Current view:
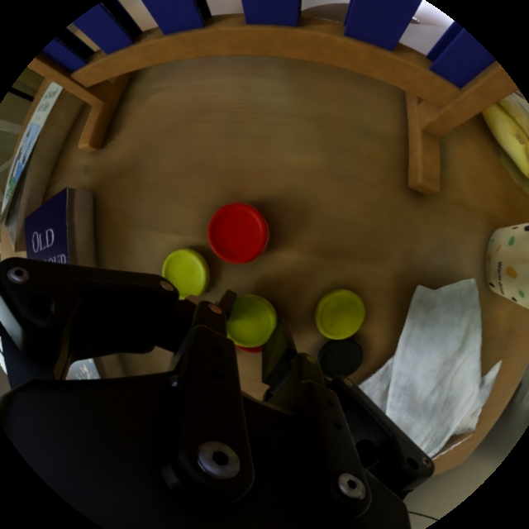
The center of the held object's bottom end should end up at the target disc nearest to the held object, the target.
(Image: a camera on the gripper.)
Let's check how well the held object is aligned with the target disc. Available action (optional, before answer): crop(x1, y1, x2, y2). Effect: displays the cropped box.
crop(160, 240, 300, 380)
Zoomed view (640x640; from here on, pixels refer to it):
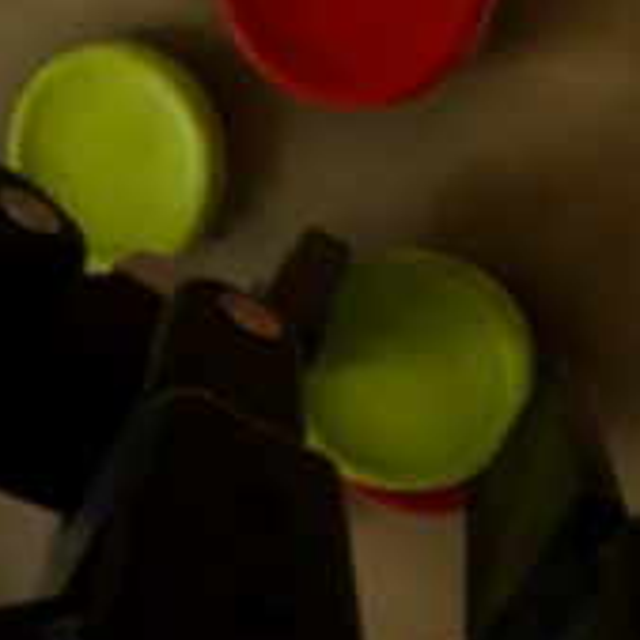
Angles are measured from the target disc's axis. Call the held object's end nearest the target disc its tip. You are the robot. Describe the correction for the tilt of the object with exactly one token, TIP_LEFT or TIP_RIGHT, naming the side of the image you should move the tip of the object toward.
TIP_RIGHT
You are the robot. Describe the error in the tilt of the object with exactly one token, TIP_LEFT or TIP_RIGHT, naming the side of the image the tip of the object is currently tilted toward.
TIP_LEFT
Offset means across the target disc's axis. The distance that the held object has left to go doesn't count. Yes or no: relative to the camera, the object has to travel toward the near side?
No
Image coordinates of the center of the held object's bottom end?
[409, 366]
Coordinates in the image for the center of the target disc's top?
[425, 416]
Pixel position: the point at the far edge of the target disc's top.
[391, 511]
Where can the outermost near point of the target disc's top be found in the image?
[462, 310]
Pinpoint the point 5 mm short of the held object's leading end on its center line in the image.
[408, 381]
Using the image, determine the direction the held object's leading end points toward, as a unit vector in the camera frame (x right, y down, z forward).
[-0.04, -0.13, 0.99]
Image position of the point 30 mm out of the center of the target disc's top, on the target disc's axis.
[390, 529]
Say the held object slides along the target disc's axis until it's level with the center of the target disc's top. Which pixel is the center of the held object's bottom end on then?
[412, 359]
